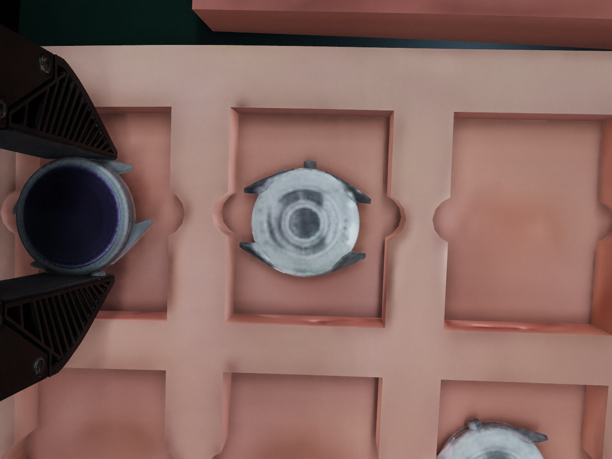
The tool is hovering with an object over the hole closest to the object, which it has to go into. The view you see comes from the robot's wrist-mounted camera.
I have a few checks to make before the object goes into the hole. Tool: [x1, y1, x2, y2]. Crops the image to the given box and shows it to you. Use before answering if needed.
[0, 10, 350, 360]
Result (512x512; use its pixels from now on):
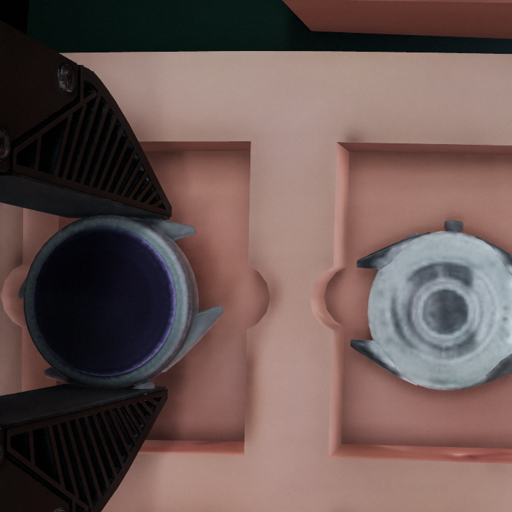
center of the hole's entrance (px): x=134, y=299
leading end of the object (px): x=124, y=302
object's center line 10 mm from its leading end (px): x=103, y=301
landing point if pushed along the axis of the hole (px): x=131, y=301

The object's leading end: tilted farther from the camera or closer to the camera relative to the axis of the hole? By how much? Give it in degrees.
closer, 1°

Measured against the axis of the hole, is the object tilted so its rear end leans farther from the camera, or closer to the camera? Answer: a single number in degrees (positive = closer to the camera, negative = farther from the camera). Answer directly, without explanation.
-1

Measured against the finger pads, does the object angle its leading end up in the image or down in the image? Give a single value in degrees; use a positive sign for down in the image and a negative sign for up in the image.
0

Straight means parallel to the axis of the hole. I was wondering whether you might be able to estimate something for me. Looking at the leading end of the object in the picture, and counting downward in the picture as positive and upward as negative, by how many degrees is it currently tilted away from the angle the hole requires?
+4°

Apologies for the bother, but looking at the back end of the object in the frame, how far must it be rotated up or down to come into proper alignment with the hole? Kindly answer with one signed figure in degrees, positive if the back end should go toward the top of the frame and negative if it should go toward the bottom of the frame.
-4°
